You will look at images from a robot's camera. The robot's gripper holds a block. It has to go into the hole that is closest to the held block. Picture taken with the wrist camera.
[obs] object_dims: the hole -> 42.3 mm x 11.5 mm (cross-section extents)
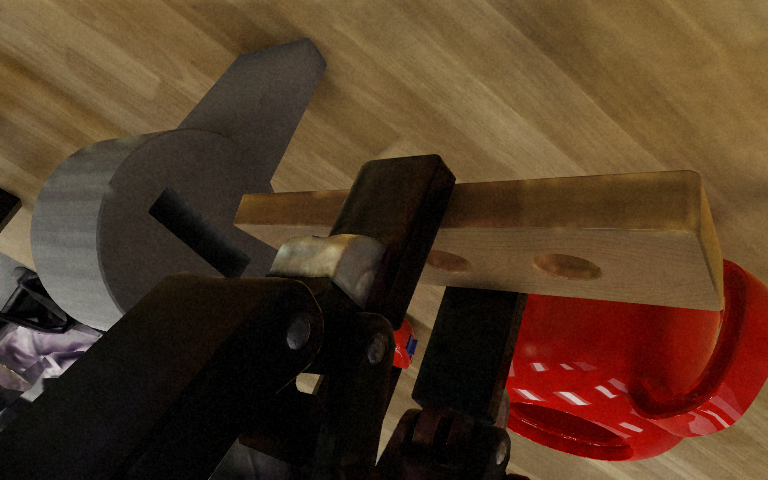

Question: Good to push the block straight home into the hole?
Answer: Not yet. Twist the block 13° clockwise, as seen from its tail end. Move the block 0.0007 m down in the image and 0.0041 m toward the camera. Then push it straight in.
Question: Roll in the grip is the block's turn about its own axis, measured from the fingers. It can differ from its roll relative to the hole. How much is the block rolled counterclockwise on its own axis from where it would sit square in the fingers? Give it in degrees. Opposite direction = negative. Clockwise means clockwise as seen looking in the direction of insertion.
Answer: 10
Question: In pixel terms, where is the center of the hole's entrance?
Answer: [203, 237]
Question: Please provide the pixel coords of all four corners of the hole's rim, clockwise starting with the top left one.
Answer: [167, 183], [251, 259], [236, 286], [147, 212]
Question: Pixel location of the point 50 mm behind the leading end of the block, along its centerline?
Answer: [420, 240]
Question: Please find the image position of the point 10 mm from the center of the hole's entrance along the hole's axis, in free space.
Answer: [223, 238]
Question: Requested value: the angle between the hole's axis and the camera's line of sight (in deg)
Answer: 37°
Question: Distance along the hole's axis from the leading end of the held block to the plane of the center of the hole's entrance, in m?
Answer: 0.0330 m
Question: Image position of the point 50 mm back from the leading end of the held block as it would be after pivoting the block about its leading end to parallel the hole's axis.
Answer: [421, 241]
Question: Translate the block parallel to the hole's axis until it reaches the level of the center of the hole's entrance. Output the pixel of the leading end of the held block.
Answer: [214, 236]
